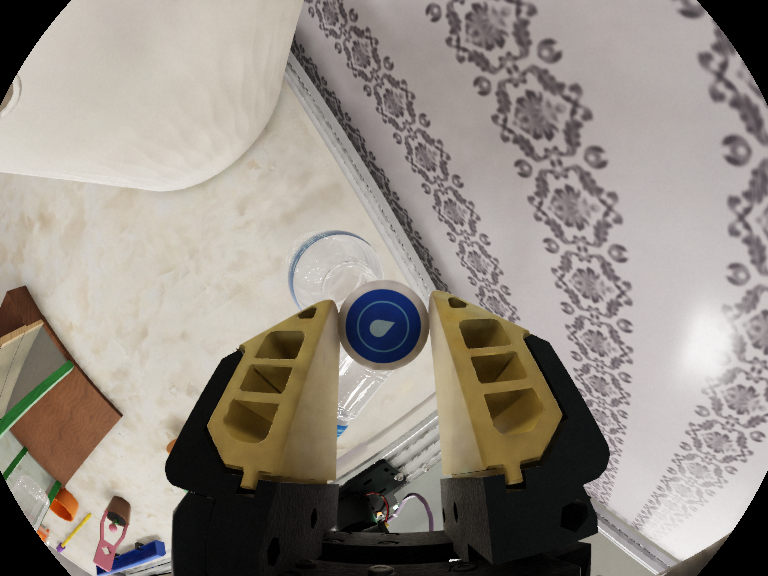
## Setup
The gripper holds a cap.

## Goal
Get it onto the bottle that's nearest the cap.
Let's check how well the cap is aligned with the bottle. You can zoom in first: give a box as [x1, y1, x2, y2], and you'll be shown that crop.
[300, 230, 470, 400]
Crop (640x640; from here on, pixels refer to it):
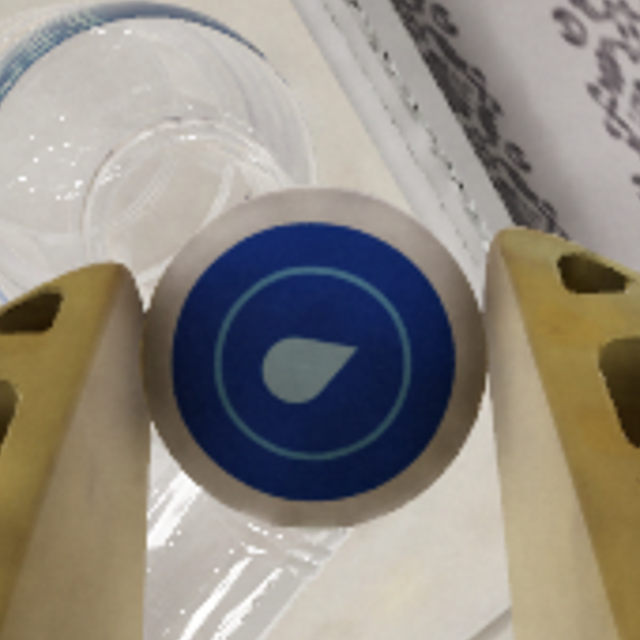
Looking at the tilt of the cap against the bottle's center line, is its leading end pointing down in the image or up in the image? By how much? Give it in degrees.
10.4° down
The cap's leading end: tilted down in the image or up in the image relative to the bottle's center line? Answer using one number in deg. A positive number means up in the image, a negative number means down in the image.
-10.4
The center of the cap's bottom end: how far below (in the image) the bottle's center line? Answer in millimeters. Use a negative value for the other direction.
1.8
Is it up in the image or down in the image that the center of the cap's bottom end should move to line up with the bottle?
Up
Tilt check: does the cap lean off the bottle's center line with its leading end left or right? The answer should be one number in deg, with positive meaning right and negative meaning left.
21.9
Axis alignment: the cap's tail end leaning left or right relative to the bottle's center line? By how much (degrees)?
21.9° left
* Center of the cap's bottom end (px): (318, 342)
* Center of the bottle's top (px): (217, 247)
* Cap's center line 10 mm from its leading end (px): (314, 356)
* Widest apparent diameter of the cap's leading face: 312 px
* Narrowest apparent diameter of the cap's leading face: 306 px
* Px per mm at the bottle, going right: 7.5
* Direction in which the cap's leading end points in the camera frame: [0.03, -0.01, 1.00]
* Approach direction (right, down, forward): [-0.35, -0.18, 0.92]
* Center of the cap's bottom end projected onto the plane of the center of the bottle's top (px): (219, 260)
